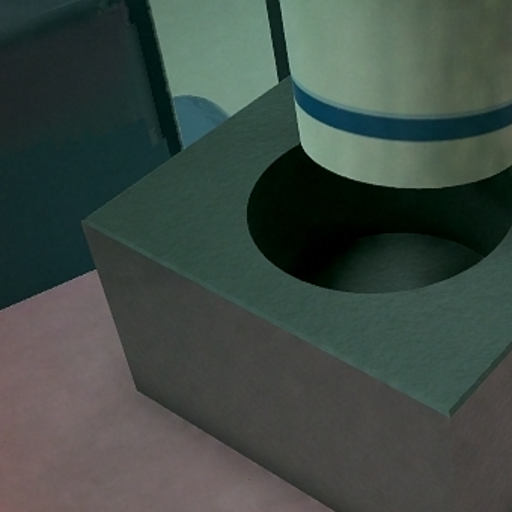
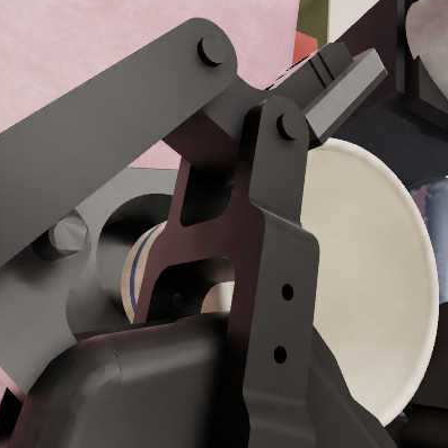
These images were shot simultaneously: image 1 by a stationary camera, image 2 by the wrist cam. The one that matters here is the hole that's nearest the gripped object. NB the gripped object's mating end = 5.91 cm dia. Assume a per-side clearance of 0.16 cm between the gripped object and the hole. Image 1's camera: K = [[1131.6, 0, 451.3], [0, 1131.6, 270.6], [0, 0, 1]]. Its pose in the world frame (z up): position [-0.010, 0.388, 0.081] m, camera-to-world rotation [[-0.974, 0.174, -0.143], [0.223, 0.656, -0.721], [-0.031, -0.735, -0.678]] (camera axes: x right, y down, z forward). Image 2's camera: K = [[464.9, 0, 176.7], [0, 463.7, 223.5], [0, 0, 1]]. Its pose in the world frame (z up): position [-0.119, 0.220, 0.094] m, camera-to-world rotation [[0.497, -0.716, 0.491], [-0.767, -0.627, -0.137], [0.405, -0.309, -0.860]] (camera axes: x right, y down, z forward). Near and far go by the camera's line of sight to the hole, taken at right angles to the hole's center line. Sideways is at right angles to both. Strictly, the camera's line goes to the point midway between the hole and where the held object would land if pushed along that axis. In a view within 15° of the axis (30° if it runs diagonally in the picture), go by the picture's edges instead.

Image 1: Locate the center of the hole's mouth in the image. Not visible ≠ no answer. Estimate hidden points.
(382, 199)

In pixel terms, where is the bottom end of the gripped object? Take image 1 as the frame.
(413, 136)

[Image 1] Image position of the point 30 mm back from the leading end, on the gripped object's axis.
(415, 10)

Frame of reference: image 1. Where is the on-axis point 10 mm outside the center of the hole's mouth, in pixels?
(379, 165)

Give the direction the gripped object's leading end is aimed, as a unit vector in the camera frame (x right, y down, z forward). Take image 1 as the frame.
[-0.04, 0.85, 0.53]

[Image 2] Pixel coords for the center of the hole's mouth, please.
(167, 261)

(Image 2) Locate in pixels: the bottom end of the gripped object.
(181, 285)

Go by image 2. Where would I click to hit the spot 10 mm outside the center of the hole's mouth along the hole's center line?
(177, 255)

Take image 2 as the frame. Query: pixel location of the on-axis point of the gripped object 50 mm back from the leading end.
(259, 284)

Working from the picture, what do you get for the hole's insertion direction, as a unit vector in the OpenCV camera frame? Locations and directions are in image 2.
[-0.41, 0.31, 0.86]

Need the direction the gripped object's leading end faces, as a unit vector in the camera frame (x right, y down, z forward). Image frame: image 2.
[-0.47, 0.12, 0.87]

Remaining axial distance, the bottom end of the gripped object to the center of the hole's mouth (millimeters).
10 mm

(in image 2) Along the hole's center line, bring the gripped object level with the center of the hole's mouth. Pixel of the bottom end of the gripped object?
(170, 289)

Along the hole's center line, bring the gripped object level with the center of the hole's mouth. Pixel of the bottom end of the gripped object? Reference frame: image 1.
(415, 172)

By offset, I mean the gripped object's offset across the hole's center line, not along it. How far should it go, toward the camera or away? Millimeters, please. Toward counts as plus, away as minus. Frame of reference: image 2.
-5 mm

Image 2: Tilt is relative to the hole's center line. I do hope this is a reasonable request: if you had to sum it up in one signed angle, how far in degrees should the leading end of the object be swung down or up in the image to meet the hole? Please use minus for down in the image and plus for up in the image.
-11°

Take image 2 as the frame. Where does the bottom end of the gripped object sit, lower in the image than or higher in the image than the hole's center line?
lower

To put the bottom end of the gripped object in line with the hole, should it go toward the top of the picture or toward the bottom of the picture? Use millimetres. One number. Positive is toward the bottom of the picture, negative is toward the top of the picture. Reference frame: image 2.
-11
